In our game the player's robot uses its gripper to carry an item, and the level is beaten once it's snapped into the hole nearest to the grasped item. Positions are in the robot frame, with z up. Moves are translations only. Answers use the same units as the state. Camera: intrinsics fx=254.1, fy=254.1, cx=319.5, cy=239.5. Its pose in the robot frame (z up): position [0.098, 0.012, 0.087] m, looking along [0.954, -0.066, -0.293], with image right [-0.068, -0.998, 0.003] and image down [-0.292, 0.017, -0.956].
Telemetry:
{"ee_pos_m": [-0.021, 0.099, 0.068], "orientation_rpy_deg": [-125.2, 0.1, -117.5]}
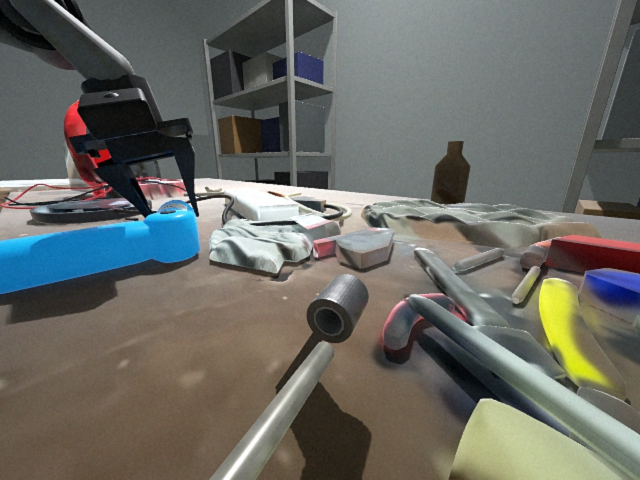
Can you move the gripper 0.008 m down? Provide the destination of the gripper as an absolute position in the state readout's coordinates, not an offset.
[-0.021, 0.099, 0.060]

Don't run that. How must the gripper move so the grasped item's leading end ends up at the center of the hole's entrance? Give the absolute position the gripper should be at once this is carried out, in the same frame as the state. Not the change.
[-0.006, 0.097, 0.067]
